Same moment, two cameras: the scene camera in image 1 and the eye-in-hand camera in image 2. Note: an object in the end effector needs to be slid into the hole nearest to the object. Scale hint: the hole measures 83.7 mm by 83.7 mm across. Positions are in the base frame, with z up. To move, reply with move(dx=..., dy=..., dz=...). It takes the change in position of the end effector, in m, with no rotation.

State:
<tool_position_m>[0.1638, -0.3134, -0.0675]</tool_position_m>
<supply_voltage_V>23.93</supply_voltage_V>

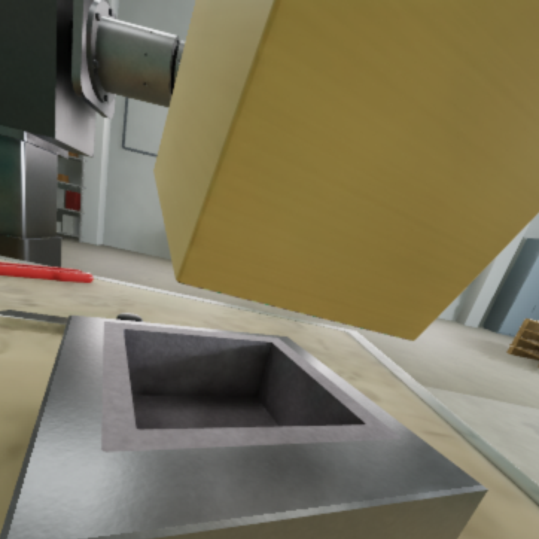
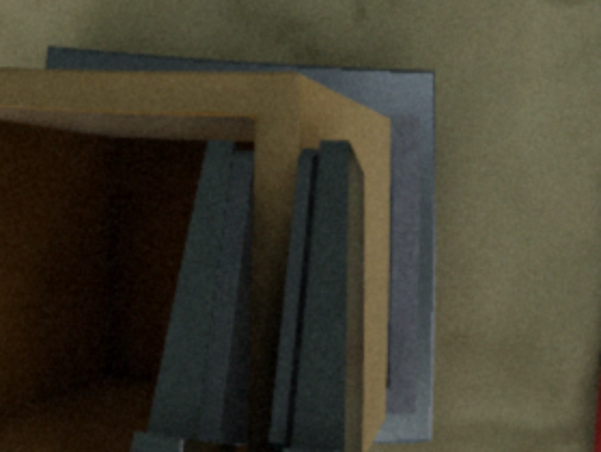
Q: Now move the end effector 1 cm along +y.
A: move(dx=0.0000, dy=0.0100, dz=0.0000)
